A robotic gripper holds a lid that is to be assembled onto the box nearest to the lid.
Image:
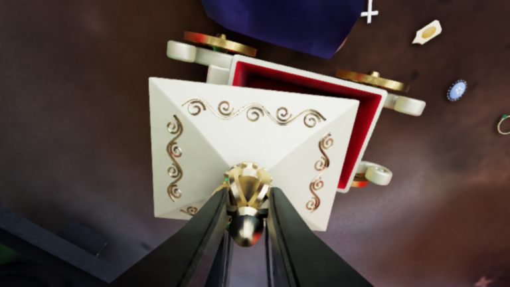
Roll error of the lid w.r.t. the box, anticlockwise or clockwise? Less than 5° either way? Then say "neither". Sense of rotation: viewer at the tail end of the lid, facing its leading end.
anticlockwise
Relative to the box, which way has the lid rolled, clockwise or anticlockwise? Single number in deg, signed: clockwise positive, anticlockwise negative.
-6.8
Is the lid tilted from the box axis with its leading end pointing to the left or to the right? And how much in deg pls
left, 0.6°
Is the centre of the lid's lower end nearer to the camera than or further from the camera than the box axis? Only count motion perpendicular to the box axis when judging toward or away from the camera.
further
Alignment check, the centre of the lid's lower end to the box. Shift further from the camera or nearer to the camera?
nearer
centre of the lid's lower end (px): (248, 161)
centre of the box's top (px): (295, 130)
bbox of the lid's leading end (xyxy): [151, 76, 356, 227]
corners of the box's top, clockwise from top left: (233, 52), (390, 91), (347, 194), (211, 166)
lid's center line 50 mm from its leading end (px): (246, 224)
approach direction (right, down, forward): [0.00, -0.33, 0.95]
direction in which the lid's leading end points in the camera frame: [-0.01, -0.34, 0.94]
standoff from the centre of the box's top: 20.0 mm
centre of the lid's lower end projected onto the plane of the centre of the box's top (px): (249, 148)
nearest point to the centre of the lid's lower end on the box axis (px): (302, 141)
